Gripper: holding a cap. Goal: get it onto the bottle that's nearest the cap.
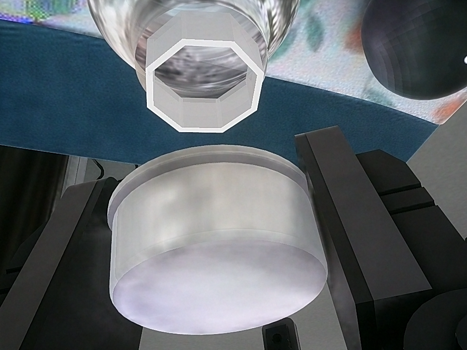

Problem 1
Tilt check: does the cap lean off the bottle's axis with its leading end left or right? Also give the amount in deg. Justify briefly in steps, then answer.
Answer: Leading end at [212, 212]
10 mm back along its center line: [218, 271]
If it were straight, that would be at [217, 269]
The difference has a component of 0.9 px right
At about 7.09 px/mm, that's 0.9 / 7.09 = 0.1 mm
Its tail end leans asin(0.1 / 10) = 1° that way, so its leading end points left
Answer: 1° left
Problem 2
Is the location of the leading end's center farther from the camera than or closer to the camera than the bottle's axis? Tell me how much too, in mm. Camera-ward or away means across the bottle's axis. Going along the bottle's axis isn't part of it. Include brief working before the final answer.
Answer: Leading end at [212, 212], bottle at [204, 90]
Gap along the axis ≈ 34.2 mm
Pushed straight on, it lands at [201, 79]
Its miss has a component of 11.8 px closer to the camera
Scale that way ≈ 3.91 px/mm
Offset = 11.8 / 3.91 = 3.0 mm
Answer: 3.0 mm closer
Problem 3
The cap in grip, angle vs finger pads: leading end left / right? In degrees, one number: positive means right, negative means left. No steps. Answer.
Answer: 0
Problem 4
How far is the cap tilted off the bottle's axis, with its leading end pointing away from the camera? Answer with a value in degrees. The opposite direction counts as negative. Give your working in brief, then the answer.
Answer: Leading end at [212, 212]
10 mm back along its center line: [218, 271]
If it were straight, that would be at [217, 269]
The difference has a component of 1.6 px farther from the camera
At about 3.55 px/mm, that's 1.6 / 3.55 = 0.5 mm
Its tail end leans asin(0.5 / 10) = 3° that way, so its leading end points closer to the camera
Answer: -3
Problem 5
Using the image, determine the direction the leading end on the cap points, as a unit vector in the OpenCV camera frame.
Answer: [-0.11, -0.77, 0.62]
